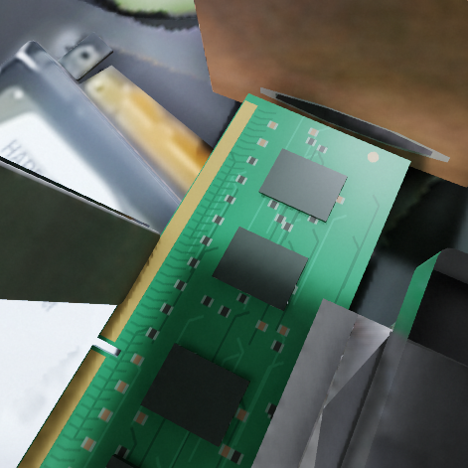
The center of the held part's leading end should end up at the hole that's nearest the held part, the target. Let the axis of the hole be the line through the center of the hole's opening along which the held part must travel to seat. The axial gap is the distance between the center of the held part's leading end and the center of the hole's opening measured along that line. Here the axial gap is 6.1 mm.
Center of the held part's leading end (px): (327, 127)
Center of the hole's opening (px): (352, 124)
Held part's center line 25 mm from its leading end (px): (255, 265)
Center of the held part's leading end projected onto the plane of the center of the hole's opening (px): (340, 102)
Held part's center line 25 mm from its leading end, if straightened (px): (258, 259)
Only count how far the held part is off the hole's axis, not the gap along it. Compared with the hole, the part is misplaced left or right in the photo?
Left
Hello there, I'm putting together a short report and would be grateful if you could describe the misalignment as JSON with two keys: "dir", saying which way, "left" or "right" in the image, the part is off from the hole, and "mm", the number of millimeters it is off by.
{"dir": "left", "mm": 3.6}
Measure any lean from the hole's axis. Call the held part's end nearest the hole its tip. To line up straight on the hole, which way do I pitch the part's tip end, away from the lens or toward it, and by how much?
Away from the lens, 12°
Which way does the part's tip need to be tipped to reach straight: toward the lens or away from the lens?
Away from the lens, by 12°.
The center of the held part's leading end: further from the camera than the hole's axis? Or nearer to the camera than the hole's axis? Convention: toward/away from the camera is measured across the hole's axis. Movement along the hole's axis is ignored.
Nearer
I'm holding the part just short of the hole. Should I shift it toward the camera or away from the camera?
I should shift it away from the camera.
